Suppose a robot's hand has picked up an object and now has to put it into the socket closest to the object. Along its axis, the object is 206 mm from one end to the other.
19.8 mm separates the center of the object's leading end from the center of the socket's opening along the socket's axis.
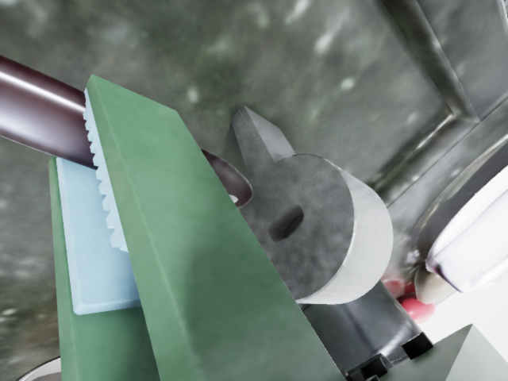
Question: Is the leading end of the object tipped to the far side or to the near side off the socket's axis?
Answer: Near side
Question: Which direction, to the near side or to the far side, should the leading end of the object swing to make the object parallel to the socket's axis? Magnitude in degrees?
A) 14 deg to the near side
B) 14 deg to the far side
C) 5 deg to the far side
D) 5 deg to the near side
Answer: C
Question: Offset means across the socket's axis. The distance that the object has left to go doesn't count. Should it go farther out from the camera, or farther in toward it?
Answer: Farther in toward the camera, 4 mm.
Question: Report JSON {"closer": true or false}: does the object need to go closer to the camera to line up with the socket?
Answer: {"closer": true}
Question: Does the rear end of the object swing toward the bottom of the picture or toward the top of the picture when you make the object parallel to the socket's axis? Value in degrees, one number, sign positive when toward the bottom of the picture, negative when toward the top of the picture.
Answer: 2
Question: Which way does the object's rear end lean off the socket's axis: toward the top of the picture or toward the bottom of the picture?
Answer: Up
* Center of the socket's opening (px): (285, 223)
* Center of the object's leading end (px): (247, 198)
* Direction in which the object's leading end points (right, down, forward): [0.74, 0.32, 0.59]
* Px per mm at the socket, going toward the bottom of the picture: 2.5
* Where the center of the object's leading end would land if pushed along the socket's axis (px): (281, 210)
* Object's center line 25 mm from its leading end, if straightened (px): (191, 178)
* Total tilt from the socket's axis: 5 deg
